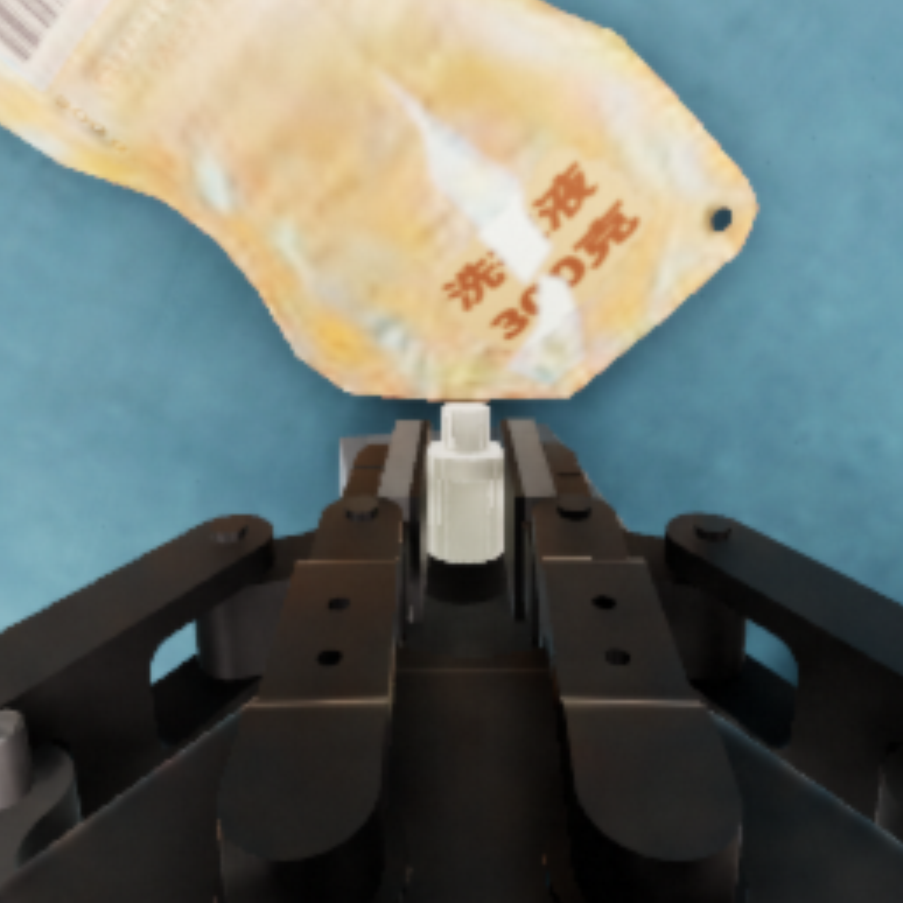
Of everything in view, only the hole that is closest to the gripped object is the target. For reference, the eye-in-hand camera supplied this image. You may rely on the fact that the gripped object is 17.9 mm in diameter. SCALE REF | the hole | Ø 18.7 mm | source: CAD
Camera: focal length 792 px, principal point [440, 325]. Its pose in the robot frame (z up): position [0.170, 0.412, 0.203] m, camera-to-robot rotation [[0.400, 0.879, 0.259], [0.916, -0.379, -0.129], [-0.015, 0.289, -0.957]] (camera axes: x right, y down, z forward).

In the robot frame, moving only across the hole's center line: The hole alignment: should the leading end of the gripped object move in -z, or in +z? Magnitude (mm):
2 mm +z
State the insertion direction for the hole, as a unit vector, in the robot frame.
[0.91, -0.41, 0.00]
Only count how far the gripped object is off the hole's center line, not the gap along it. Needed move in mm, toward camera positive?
2 mm
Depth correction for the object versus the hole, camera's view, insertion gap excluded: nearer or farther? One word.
nearer
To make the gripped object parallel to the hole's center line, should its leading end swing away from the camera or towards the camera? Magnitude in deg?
13 degrees away
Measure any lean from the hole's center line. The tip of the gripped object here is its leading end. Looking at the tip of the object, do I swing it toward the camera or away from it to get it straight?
Away
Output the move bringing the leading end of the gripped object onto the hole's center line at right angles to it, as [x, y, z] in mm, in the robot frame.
[-0.2, -0.4, 2.0]
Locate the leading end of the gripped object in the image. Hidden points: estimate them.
[464, 551]
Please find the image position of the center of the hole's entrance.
[461, 573]
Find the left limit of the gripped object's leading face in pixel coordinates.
[426, 550]
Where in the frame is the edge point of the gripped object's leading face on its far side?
[465, 538]
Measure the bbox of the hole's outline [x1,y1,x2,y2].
[412, 546, 511, 604]
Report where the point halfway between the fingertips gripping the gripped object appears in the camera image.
[465, 479]
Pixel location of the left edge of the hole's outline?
[412, 571]
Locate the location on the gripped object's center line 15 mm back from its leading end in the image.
[465, 473]
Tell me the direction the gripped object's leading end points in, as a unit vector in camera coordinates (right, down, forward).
[-0.01, 1.00, 0.06]
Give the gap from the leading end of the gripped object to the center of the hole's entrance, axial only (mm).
4
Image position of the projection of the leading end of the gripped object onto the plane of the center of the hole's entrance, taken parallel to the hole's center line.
[464, 567]
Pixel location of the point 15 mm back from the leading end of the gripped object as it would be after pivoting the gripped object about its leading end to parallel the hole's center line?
[466, 480]
